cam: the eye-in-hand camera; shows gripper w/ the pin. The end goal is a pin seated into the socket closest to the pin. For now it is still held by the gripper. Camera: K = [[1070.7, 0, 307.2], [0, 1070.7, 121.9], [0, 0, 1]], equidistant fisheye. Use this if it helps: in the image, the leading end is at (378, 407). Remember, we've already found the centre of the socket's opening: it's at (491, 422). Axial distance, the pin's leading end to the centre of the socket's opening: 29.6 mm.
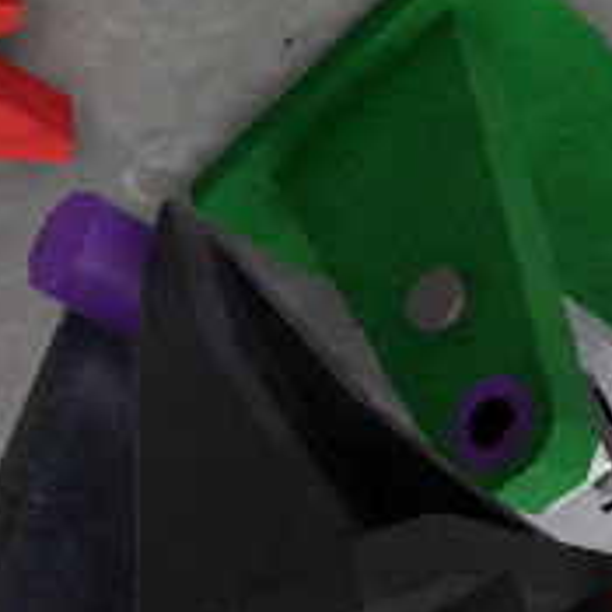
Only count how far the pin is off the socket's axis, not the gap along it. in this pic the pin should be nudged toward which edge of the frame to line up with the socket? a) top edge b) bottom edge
a
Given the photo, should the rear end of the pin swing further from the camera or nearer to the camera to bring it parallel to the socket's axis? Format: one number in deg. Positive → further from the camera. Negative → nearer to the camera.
1
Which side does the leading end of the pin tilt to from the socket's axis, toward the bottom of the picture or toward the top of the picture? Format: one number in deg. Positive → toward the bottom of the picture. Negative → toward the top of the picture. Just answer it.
2
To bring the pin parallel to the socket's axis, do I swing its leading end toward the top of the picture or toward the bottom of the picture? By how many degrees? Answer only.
Up, 2 degrees
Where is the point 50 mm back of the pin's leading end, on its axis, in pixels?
(137, 281)
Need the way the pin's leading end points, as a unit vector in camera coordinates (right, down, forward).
[0.68, 0.49, 0.55]
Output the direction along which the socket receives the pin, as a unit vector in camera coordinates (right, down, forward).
[0.71, 0.46, 0.54]
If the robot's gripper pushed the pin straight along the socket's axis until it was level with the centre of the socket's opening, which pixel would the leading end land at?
(488, 454)
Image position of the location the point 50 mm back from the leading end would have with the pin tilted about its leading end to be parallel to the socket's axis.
(126, 292)
